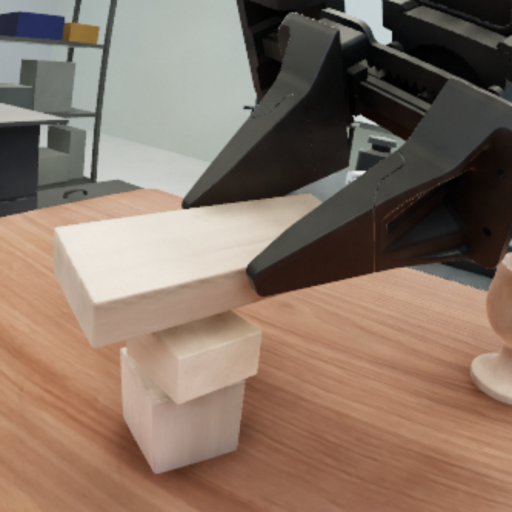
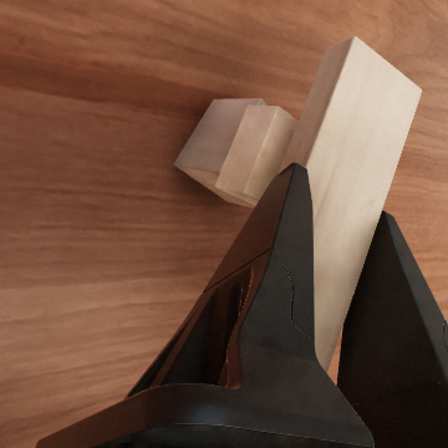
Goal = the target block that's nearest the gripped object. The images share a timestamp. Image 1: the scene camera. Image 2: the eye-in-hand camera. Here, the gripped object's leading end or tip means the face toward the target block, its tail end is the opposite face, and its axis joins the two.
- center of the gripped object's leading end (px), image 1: [218, 274]
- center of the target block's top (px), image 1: [192, 319]
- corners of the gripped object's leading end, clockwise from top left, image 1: [52, 272], [298, 226], [354, 272], [92, 350]
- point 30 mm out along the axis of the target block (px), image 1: [201, 217]
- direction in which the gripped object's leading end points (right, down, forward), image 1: [-0.31, 0.84, 0.45]
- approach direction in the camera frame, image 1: [-0.17, 0.95, 0.27]
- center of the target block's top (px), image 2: [294, 168]
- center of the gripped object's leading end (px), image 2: [312, 204]
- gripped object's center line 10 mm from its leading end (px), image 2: [331, 206]
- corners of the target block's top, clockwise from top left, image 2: [279, 103], [337, 147], [307, 226], [242, 194]
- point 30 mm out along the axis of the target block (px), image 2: [368, 181]
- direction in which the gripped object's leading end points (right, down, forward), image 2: [-0.57, -0.05, 0.82]
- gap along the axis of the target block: 11 mm
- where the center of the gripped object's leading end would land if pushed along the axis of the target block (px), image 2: [287, 198]
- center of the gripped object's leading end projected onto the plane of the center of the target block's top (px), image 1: [215, 309]
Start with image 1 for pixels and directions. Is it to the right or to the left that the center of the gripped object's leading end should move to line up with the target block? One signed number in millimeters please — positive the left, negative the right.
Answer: 6
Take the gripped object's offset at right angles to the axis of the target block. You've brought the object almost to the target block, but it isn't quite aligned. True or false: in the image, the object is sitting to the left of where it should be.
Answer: False
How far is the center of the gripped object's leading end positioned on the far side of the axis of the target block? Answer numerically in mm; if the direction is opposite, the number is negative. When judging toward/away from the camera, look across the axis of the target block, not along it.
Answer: 7
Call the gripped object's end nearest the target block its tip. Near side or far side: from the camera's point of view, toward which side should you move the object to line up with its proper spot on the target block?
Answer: Near side
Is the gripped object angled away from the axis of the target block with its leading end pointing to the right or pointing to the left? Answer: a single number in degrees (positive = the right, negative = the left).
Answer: -6
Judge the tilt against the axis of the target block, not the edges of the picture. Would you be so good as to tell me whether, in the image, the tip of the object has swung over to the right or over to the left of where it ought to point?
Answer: It has swung 6° over to the left.
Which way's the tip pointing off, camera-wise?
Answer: Away from the camera.
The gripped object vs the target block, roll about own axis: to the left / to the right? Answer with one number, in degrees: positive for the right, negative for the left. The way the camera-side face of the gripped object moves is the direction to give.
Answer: -1
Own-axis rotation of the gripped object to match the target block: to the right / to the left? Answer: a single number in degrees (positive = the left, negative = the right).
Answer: -1
